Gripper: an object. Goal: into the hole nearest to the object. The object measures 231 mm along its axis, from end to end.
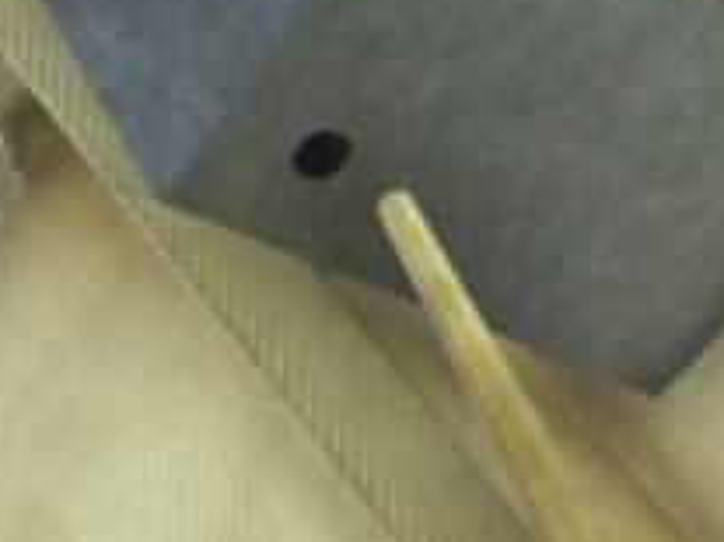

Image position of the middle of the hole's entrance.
[321, 155]

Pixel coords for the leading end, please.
[394, 203]

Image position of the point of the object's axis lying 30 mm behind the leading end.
[531, 461]

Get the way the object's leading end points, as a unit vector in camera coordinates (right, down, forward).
[-0.45, -0.77, 0.45]

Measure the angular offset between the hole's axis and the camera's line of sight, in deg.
47 deg

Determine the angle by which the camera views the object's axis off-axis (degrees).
49 deg

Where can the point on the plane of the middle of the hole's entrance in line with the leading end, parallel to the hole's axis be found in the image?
[346, 126]

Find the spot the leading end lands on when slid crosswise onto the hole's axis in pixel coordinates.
[369, 232]

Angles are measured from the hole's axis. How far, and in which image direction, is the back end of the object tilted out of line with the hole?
3° to the left

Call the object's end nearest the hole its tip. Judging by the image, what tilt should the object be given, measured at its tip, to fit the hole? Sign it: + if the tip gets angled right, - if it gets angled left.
-3°

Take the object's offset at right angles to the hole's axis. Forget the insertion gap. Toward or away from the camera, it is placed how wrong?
Too much toward the camera

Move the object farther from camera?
Yes

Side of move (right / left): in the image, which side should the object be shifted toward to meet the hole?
Left

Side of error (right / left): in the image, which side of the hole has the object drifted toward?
Right

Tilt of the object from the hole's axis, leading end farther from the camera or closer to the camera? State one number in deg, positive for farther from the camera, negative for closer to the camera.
0

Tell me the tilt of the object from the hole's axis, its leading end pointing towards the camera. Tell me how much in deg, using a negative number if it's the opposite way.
0

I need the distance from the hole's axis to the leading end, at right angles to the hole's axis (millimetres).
3.4 mm
